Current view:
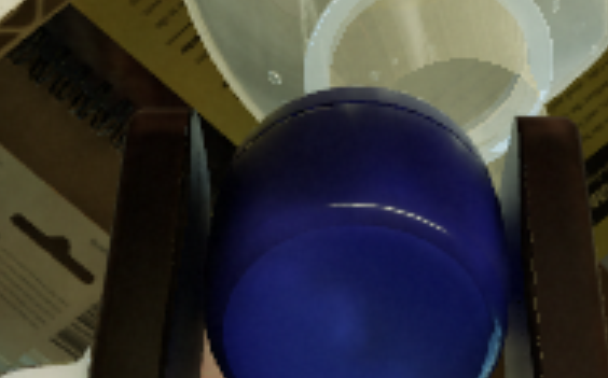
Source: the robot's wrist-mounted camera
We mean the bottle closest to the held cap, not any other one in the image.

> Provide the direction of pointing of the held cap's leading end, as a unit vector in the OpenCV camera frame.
[0.01, -0.35, 0.94]

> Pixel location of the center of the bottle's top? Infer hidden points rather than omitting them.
(455, 146)

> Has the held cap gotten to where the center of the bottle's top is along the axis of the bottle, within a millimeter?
No

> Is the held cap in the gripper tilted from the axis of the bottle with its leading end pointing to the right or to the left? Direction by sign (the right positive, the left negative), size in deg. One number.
6

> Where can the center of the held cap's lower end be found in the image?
(358, 199)

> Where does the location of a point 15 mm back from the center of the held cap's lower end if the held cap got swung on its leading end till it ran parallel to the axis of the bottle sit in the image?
(373, 286)

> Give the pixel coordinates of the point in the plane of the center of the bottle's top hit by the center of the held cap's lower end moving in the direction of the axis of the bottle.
(352, 170)

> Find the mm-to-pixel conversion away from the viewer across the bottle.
7.3

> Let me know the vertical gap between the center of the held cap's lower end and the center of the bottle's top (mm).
5.9

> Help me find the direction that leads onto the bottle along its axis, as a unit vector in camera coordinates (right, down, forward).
[-0.10, -0.34, 0.94]
